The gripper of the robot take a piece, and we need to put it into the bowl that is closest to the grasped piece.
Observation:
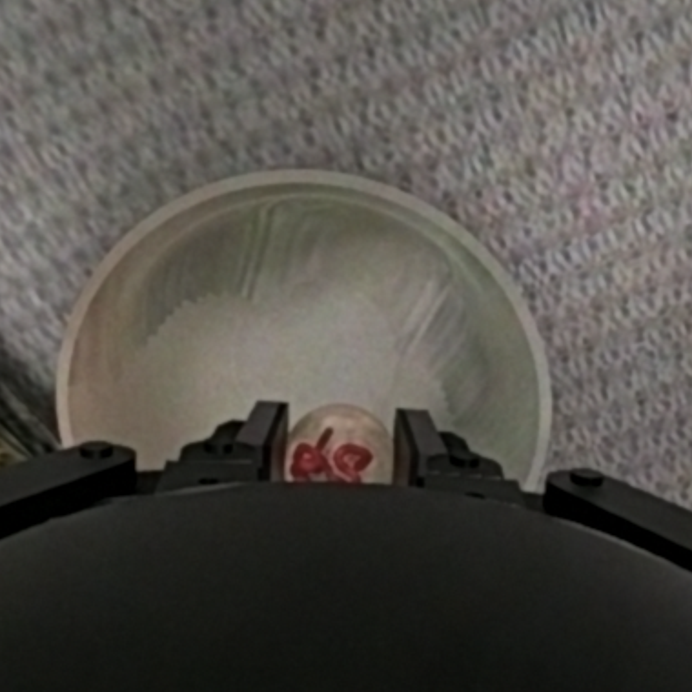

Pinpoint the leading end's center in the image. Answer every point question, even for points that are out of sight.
[339, 451]

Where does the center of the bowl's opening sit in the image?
[302, 429]

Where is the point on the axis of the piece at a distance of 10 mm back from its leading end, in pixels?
[338, 468]

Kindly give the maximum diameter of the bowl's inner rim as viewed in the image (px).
471 px

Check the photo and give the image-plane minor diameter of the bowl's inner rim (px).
433 px

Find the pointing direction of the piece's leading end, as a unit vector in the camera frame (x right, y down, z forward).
[0.02, -0.35, 0.94]

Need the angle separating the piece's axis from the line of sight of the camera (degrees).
21°

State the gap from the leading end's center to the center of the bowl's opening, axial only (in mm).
15.7 mm

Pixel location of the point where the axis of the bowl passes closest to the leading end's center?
[297, 456]

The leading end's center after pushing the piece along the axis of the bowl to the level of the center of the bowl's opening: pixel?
[341, 425]

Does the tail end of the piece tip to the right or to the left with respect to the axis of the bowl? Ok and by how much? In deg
0°

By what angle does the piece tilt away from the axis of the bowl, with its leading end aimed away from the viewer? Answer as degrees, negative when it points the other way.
4

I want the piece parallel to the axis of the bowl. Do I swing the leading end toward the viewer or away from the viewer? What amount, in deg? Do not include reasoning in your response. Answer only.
Toward, 4°

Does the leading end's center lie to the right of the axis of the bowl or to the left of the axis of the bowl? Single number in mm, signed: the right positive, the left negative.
9.3

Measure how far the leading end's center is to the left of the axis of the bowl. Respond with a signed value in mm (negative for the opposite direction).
-9.3

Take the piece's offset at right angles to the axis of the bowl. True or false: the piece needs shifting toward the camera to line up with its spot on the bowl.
False
